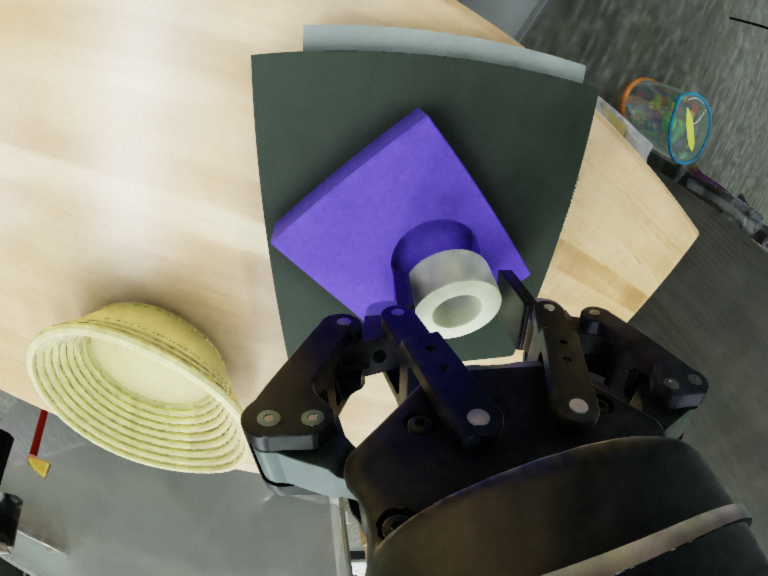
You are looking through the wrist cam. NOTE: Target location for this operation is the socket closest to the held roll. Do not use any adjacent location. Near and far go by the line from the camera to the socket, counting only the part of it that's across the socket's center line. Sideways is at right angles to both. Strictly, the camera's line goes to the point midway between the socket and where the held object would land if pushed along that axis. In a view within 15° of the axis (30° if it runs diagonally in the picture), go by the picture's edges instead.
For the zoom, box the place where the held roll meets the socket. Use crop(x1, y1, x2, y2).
crop(350, 190, 510, 350)
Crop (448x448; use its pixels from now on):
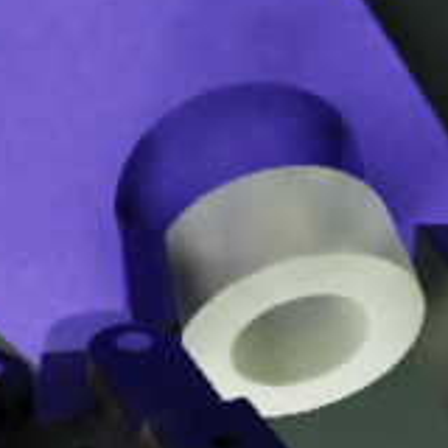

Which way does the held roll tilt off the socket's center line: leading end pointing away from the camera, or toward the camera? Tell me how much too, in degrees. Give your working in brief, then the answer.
If it were straight, the held roll would be seen about 41° from end-on
It's seen about 51° from end-on
Its tail end leans 51 - 41 = 10° away from the camera, so its leading end points toward the camera
Final answer: 10° toward

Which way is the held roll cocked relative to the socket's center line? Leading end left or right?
right

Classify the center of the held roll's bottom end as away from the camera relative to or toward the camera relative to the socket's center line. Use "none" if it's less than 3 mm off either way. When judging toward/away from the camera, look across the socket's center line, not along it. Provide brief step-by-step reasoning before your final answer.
Leading end at (272, 254), socket at (243, 196)
Gap along the axis ≈ 8.1 mm
Pushed straight in, it lands at (260, 228)
Its miss has a component of 35.8 px away from the camera
Scale that way ≈ 4.34 px/mm
Offset = 35.8 / 4.34 = 8.2 mm
Final answer: away

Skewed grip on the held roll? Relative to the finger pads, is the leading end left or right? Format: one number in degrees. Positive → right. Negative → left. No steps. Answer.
-7
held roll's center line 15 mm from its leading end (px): (294, 320)
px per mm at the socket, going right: 5.6
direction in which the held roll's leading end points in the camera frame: [-0.14, -0.74, 0.65]
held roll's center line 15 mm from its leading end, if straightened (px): (296, 309)
